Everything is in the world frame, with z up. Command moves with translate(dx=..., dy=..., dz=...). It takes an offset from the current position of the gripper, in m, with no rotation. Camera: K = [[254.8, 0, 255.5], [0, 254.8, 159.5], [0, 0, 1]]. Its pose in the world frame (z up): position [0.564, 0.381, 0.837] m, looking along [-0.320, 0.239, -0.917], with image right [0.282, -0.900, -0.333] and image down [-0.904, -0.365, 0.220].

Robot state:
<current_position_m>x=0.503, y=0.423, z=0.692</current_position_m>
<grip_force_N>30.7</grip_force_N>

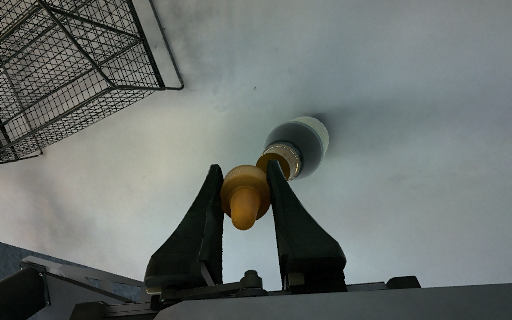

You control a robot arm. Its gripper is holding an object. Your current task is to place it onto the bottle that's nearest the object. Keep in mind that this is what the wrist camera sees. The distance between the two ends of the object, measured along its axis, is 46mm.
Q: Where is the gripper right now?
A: x=0.503, y=0.423, z=0.692

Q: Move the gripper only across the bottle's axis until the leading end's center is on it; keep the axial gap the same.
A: translate(dx=0.010, dy=-0.009, dz=0.000)

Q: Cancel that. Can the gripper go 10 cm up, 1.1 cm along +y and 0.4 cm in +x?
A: translate(dx=0.004, dy=0.011, dz=0.100)
